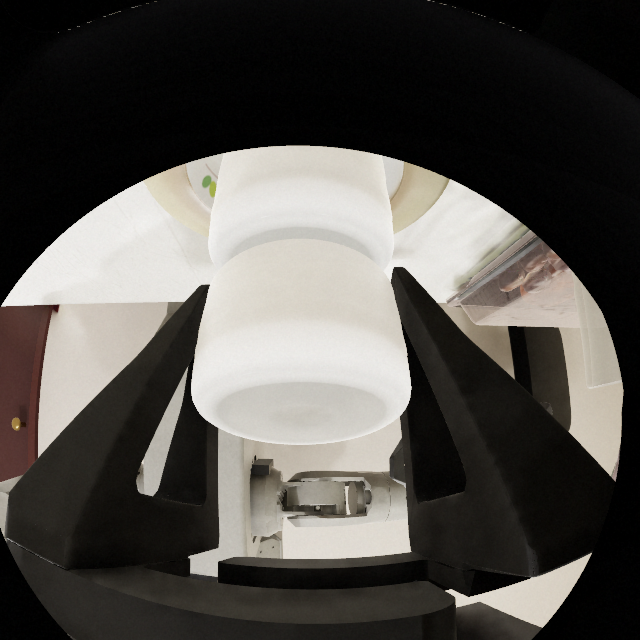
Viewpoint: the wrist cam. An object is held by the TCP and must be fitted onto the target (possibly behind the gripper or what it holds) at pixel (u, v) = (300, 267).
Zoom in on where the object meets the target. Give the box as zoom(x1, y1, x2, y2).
zoom(60, 90, 440, 470)
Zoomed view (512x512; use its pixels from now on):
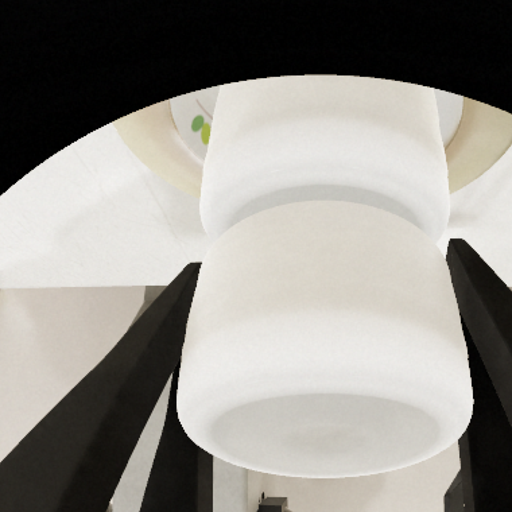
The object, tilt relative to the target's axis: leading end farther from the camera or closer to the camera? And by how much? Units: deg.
farther, 19.7°
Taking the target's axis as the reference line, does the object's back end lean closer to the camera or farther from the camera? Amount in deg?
closer, 19.7°
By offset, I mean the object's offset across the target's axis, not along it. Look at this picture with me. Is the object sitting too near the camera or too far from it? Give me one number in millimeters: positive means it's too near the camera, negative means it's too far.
-6.8 mm
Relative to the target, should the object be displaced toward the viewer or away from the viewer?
Toward the viewer
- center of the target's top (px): [324, 238]
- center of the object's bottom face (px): [324, 299]
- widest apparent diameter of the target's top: 242 px
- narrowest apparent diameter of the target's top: 114 px
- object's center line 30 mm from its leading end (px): [325, 434]
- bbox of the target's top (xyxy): [203, 167, 444, 281]
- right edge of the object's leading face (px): [447, 300]
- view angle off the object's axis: 51.5°
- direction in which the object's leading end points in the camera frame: [-0.04, -0.80, 0.60]
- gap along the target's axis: 11.1 mm
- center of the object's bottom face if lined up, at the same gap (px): [324, 288]
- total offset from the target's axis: 6.8 mm
